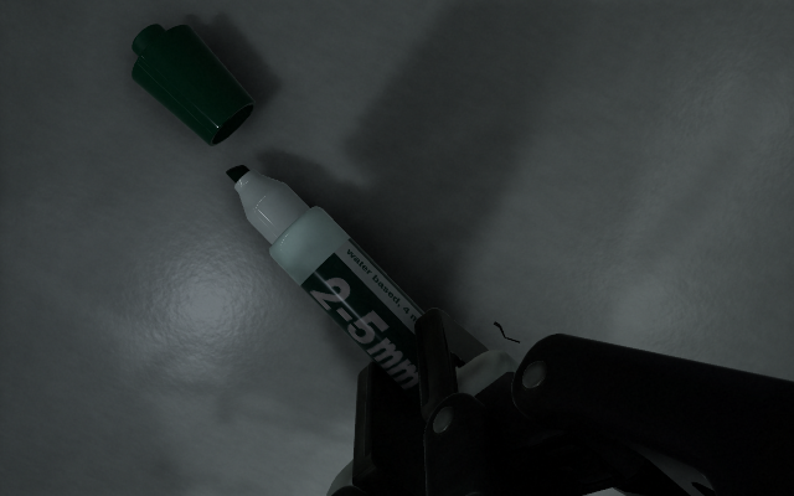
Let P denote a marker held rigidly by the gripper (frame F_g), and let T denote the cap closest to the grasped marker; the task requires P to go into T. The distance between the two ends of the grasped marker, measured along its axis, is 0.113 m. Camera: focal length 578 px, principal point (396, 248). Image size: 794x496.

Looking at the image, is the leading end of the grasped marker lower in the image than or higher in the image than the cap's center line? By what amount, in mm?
8.1 mm lower

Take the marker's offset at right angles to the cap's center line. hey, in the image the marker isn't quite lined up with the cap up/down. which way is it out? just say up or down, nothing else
down

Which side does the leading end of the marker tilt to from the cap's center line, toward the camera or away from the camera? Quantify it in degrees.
5.0 degrees away

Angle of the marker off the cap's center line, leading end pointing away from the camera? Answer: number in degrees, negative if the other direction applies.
5.0

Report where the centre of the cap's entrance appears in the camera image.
(233, 124)

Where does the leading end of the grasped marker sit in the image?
(229, 167)

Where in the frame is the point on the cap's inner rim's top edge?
(253, 105)

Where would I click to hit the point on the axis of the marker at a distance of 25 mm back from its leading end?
(300, 239)

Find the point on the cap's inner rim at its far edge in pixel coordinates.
(236, 129)

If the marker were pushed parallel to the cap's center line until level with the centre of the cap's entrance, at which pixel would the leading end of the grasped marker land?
(211, 148)

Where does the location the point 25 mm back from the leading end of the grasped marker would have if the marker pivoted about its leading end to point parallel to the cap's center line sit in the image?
(302, 238)
